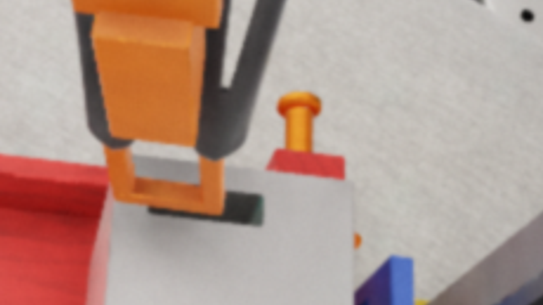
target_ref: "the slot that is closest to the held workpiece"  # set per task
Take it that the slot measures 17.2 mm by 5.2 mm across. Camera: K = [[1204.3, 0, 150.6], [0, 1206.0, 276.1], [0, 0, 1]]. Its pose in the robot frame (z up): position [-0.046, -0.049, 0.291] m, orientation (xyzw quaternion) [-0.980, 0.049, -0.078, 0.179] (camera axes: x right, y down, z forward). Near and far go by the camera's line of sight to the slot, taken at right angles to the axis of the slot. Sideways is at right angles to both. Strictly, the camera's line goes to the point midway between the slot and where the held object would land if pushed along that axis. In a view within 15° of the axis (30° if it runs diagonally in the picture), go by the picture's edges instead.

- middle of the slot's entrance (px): (206, 204)
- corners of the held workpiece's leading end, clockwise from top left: (117, 182), (225, 196), (221, 216), (114, 202)
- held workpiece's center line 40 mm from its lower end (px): (151, 43)
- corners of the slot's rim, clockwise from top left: (149, 181), (264, 195), (263, 227), (147, 213)
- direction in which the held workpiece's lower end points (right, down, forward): [0.06, 0.36, 0.93]
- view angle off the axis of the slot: 27°
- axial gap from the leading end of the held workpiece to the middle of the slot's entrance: 9.2 mm
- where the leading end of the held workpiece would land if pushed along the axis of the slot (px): (159, 226)
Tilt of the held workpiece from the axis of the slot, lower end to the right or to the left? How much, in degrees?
right, 11°
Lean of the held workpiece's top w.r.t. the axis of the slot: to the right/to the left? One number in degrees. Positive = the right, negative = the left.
-11
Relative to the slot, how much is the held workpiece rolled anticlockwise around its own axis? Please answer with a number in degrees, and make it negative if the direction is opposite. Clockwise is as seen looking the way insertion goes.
-6
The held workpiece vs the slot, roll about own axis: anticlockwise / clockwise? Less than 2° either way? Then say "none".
clockwise
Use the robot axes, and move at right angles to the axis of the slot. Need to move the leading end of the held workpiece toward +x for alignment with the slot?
yes
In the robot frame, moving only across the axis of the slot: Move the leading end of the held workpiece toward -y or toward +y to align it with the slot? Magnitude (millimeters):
+y, 3.0 mm
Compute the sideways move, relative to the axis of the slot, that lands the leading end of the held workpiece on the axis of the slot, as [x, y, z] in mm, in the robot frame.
[7.3, 3.0, 0.0]
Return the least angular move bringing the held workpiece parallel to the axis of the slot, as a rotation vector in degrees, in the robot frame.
[1, 11, 0]
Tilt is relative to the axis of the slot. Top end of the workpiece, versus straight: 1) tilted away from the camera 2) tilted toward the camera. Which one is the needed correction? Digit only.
1
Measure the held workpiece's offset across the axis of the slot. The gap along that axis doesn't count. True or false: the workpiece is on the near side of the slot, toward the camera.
True
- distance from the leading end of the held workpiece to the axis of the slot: 7.9 mm
